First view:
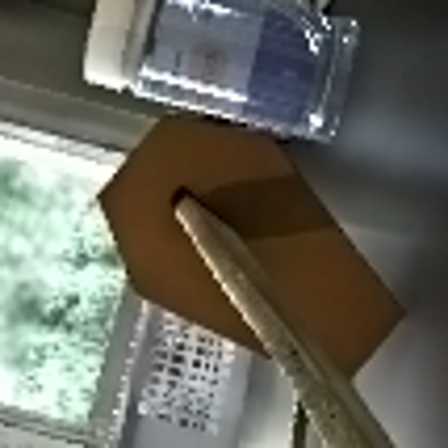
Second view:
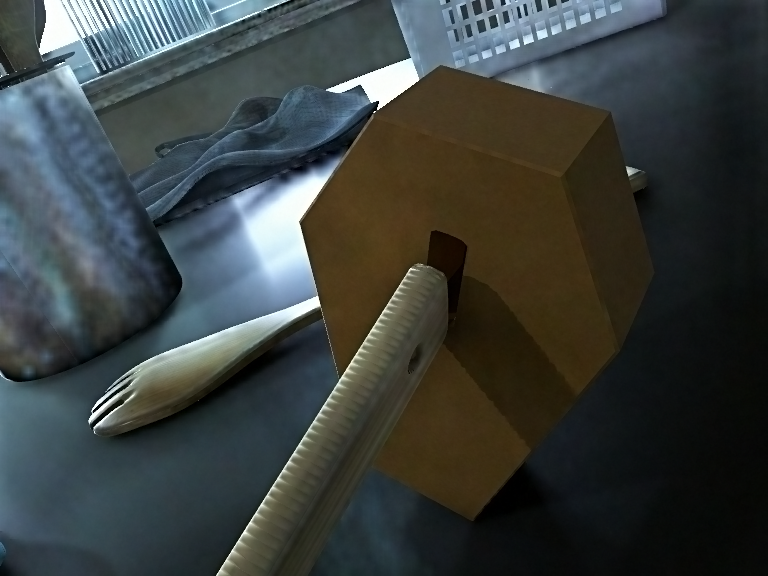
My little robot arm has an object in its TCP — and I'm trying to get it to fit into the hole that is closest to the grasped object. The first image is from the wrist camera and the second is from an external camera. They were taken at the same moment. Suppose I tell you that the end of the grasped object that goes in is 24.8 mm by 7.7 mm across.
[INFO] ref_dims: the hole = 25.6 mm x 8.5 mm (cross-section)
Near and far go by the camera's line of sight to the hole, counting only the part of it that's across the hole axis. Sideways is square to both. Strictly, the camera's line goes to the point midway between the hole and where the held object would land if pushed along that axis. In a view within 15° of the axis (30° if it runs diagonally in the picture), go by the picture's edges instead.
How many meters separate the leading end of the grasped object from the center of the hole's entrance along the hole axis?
0.003 m
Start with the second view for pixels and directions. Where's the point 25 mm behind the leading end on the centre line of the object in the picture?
(377, 384)
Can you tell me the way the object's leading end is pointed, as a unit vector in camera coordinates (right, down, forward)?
[0.50, -0.72, 0.48]
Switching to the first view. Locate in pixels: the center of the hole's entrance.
(201, 215)
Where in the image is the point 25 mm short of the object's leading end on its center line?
(217, 241)
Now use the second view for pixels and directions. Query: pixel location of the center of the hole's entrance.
(442, 281)
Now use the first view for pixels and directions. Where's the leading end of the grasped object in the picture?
(204, 220)
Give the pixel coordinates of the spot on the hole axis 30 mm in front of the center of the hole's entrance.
(198, 227)
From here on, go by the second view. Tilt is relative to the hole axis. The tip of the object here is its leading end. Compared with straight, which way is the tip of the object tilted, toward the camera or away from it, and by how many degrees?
Toward the camera, 13.2°
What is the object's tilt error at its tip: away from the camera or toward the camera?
The tip is off by 13.2° toward the camera.
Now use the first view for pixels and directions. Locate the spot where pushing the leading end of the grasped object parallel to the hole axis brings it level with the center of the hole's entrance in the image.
(204, 219)
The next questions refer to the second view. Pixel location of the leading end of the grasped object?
(435, 294)
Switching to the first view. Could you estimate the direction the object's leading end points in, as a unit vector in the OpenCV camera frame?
[-0.33, -0.14, 0.94]
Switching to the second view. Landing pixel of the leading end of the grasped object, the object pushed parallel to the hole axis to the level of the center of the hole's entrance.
(440, 287)
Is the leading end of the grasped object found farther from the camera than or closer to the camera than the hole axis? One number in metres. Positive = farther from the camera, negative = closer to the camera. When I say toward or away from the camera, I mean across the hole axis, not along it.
+0.002
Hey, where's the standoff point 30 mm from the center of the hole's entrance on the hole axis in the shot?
(371, 367)
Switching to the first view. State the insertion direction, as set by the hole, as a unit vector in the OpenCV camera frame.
[-0.14, 0.02, 0.99]
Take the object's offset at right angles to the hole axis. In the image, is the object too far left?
No
